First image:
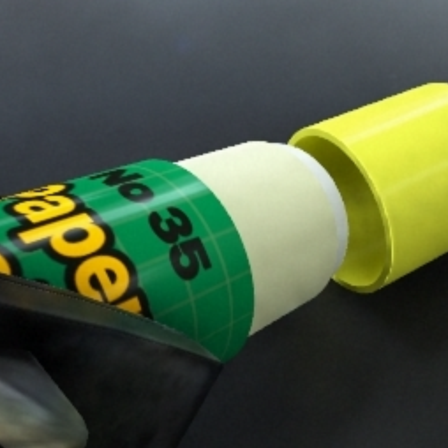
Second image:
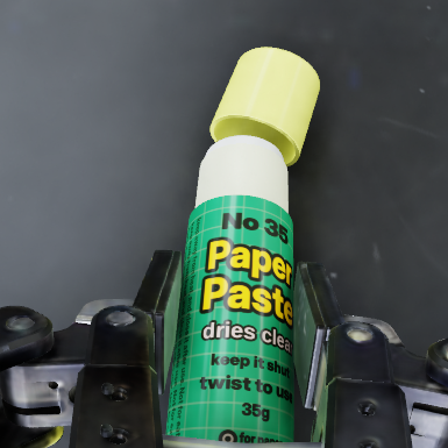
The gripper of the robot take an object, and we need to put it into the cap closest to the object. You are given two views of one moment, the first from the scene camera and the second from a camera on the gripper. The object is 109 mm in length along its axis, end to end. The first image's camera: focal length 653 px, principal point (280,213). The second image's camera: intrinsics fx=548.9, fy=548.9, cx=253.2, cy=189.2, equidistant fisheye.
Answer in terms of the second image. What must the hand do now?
Tilt the object's tail end 13° left and 16° away from the camera, pivoting on its leading end. Move the object 1.0 mm right and 2.6 mm away from the camera. Then slide it straight in.
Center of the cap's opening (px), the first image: (332,212)
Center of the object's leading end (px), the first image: (288,216)
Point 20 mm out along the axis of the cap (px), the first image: (232,257)
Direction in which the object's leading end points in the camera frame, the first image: [0.64, -0.27, 0.72]
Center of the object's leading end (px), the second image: (244,161)
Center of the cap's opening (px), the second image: (254,143)
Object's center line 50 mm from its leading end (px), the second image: (236,306)
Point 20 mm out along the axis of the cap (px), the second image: (234,197)
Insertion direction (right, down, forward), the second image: [0.30, -0.86, 0.41]
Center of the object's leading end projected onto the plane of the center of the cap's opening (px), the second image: (252,138)
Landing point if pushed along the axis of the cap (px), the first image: (330,198)
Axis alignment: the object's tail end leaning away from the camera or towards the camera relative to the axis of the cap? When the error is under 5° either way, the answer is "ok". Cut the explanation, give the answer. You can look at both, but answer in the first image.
Towards
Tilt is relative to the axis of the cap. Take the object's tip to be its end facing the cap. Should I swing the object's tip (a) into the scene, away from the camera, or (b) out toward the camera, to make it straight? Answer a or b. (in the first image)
b
